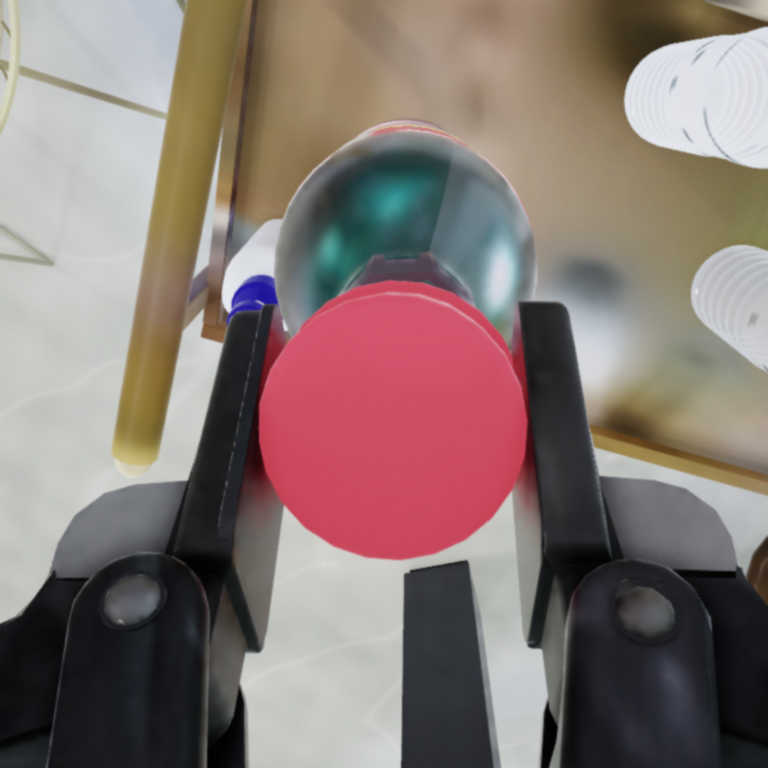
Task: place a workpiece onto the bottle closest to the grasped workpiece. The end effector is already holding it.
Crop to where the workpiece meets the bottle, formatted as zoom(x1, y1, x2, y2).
zoom(120, 180, 490, 550)
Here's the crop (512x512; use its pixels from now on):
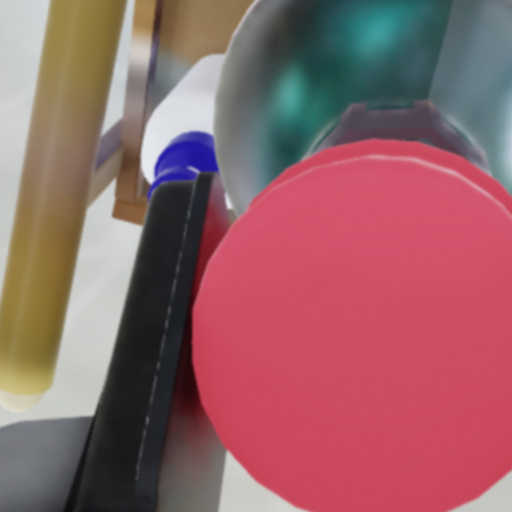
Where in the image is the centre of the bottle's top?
(394, 228)
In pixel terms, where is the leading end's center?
(384, 309)
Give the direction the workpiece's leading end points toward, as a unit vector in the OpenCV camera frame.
[0.05, -0.12, 0.99]
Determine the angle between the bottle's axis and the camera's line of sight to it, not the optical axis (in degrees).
17°
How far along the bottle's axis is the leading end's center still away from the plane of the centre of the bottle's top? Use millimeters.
27.0 mm
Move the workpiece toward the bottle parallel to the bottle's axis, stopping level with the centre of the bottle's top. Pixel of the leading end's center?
(388, 228)
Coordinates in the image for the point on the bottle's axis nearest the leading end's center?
(391, 310)
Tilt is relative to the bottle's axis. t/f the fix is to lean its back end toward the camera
false
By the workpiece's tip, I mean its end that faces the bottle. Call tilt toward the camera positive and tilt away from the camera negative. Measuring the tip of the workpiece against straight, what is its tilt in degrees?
-13°
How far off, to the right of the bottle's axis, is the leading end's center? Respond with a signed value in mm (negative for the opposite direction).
-0.7
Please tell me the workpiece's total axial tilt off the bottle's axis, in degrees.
13°
